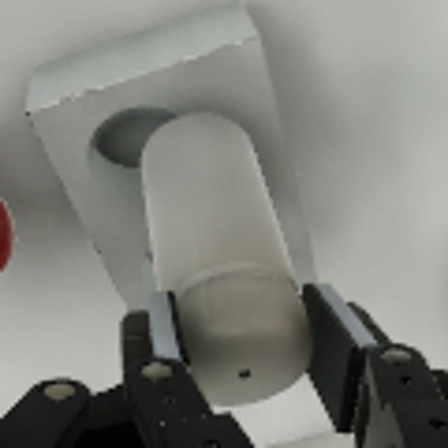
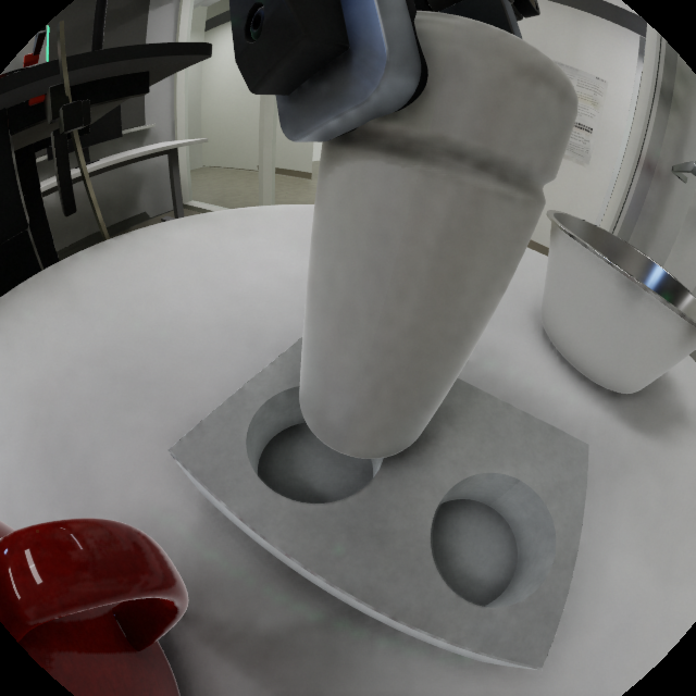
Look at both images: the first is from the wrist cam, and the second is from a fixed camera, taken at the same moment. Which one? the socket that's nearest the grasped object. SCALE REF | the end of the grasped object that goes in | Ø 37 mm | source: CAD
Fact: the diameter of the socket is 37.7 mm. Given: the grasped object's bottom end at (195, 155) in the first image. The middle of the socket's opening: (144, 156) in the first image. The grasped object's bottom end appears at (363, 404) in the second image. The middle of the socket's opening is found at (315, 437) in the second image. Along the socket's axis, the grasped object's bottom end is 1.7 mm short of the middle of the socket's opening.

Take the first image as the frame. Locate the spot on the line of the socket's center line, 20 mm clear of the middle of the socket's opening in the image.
(148, 191)
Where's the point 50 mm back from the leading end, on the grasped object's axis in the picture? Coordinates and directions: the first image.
(221, 266)
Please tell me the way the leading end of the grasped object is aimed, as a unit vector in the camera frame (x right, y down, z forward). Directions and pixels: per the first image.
[-0.06, -0.71, 0.70]
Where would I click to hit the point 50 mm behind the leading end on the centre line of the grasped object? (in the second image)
(413, 242)
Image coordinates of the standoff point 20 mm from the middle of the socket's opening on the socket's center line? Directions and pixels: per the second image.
(316, 390)
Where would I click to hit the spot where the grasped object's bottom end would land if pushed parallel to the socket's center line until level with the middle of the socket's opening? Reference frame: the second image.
(362, 407)
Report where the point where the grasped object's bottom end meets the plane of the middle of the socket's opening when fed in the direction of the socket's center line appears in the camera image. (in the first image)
(195, 153)
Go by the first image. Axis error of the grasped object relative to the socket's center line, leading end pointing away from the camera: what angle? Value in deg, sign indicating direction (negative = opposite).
-4
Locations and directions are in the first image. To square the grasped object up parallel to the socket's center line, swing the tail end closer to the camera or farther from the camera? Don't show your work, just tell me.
Closer
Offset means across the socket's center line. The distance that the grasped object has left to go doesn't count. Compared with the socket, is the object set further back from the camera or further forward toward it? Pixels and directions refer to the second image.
Further back
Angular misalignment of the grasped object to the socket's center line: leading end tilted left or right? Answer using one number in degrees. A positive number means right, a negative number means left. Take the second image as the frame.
-4
